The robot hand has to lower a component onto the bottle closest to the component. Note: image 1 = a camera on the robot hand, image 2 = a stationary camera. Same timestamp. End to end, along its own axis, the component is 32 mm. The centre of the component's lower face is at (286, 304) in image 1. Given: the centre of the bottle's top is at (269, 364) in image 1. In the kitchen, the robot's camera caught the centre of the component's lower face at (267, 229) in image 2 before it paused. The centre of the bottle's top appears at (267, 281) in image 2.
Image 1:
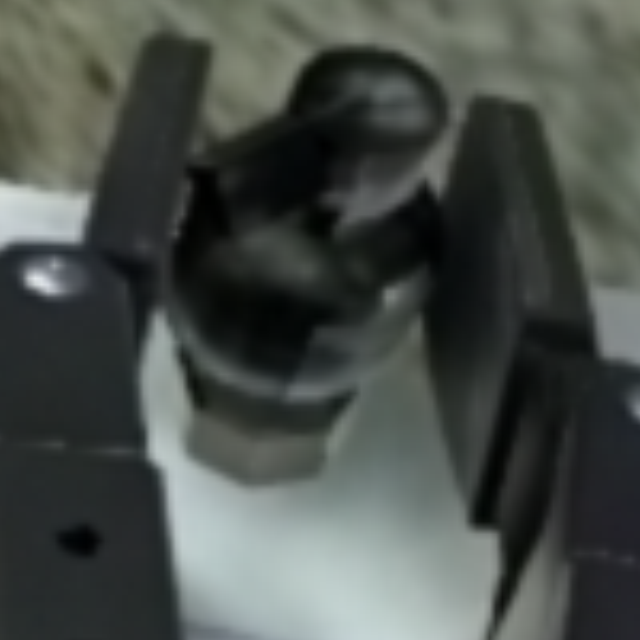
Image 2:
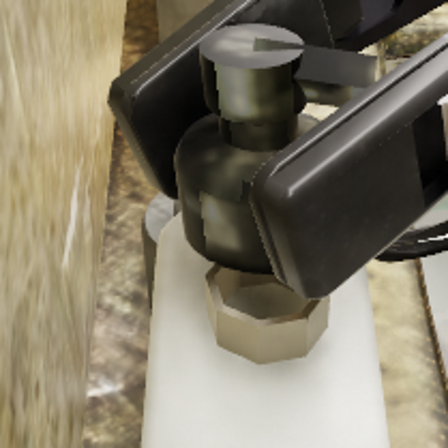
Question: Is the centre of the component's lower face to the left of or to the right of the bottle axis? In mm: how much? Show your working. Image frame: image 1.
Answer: Leading end at (286, 304), bottle at (269, 364)
Gap along the axis ≈ 10.6 mm
Pushed straight on, it lands at (273, 367)
Its miss has a component of 4.4 px to the right
Scale that way ≈ 9.68 px/mm
Offset = 4.4 / 9.68 = 0.5 mm
Final answer: 0.5 mm right
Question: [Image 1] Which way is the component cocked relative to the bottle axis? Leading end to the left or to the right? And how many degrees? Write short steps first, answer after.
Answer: Leading end at (286, 304)
30 mm back along its center line: (371, 99)
If it were straight, that would be at (327, 87)
The difference has a component of 44.9 px to the right
At about 11.5 px/mm, that's 44.9 / 11.5 = 3.9 mm
Its upper end leans asin(3.9 / 30) = 7° that way, so its leading end points to the left
Final answer: 7 degrees left
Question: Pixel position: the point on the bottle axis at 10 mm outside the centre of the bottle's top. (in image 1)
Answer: (281, 304)
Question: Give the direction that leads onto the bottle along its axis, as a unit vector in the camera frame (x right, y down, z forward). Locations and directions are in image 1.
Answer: [-0.13, 0.80, 0.59]
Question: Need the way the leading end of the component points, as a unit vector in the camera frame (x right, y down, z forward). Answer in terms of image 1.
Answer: [-0.26, 0.76, 0.59]
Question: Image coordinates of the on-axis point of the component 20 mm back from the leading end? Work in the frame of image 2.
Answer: (256, 113)
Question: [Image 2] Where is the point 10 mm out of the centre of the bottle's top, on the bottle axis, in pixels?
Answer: (267, 234)
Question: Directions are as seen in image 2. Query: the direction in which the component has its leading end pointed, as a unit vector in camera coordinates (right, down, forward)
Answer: [0.05, 0.78, 0.62]
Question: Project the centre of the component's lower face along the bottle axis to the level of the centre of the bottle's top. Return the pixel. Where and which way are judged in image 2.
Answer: (267, 279)
